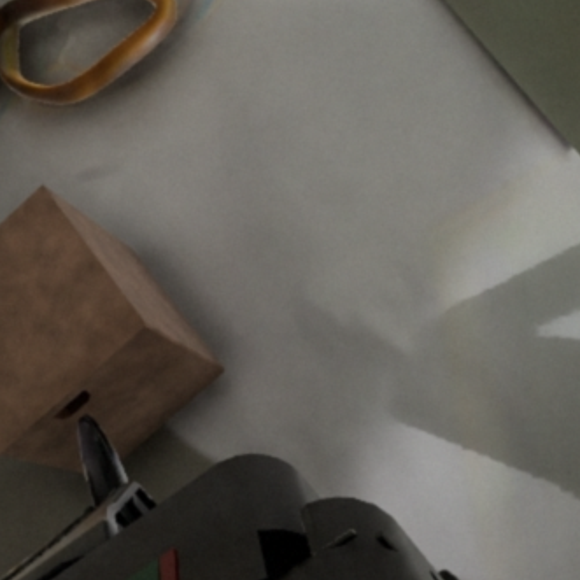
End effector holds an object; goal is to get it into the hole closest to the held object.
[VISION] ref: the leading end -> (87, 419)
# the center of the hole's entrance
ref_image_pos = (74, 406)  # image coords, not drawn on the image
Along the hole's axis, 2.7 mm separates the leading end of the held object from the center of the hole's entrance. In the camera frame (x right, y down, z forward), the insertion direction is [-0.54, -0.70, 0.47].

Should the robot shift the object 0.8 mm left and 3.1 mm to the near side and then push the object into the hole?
Not yet. Tilt the object's rear end 11.3° right and 11.8° to the far side, pivoting on its leading end. Then make that move, and guide it straight in.
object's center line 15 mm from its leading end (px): (109, 481)
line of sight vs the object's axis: 55.6°
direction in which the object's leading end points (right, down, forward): [-0.32, -0.69, 0.65]
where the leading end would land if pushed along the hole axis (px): (80, 409)
